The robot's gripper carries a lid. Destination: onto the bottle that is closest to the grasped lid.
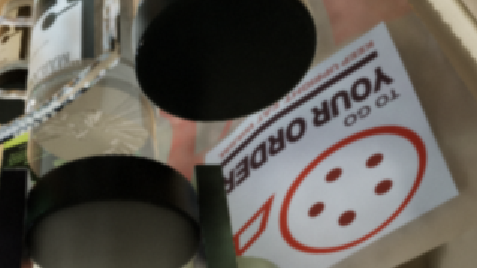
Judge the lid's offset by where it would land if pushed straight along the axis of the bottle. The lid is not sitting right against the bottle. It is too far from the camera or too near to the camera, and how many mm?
Too near to the camera, by 10 mm.

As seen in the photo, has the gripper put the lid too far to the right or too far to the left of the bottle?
It has put it too far to the right.
